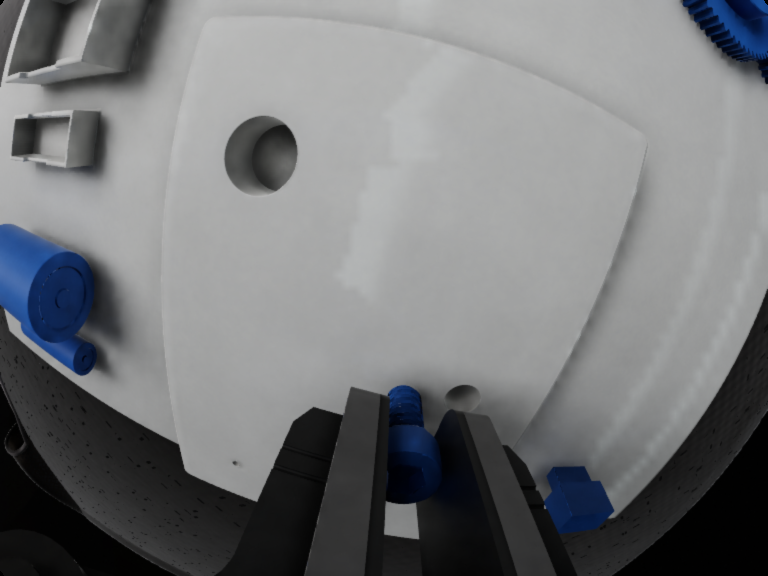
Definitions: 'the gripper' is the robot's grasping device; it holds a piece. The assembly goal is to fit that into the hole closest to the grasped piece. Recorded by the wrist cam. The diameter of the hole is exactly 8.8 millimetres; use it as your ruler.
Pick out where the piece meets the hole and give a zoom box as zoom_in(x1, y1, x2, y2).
zoom_in(250, 296, 530, 576)
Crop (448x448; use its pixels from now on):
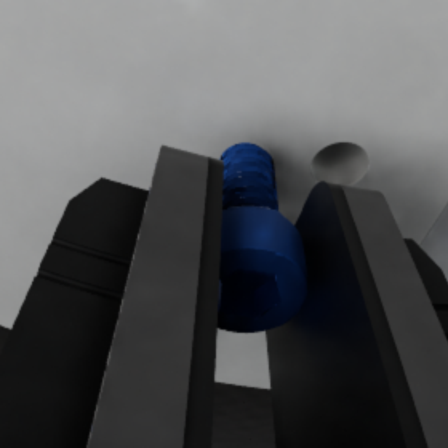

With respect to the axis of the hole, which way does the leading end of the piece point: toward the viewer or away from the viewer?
away

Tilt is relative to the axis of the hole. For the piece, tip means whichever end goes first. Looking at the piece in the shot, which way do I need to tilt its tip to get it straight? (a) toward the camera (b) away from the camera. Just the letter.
a

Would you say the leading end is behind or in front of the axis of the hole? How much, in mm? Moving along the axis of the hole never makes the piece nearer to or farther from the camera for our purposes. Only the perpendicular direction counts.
in front, 3.9 mm

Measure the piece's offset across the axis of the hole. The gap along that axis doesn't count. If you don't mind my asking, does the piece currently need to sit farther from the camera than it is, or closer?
farther

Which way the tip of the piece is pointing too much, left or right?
It points too much to the left.

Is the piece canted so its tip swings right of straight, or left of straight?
Left
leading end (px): (246, 165)
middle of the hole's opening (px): (340, 166)
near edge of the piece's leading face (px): (242, 141)
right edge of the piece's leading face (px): (274, 162)
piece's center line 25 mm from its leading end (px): (246, 275)
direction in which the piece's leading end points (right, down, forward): [0.05, -0.17, 0.98]
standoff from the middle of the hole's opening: 2.1 mm
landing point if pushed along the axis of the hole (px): (246, 157)
